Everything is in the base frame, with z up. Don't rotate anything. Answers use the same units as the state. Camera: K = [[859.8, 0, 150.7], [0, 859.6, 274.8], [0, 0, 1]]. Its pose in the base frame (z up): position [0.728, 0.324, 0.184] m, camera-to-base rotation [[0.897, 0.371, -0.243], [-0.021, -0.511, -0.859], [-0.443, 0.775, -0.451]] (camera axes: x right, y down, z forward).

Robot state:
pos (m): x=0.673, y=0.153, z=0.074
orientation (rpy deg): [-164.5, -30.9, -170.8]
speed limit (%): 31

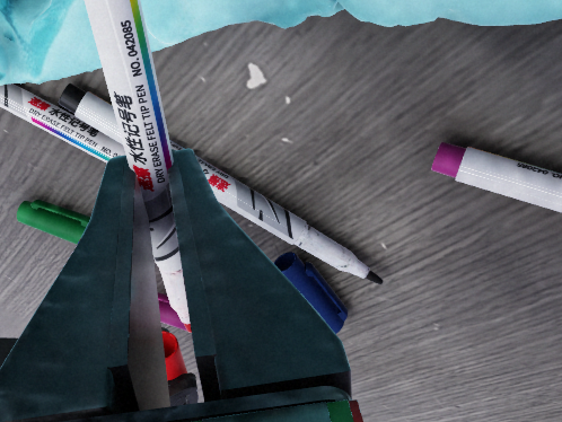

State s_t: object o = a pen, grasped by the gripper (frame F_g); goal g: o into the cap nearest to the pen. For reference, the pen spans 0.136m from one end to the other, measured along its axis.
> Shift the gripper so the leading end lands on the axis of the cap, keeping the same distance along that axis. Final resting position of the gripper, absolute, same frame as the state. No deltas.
x=0.666, y=0.152, z=0.081
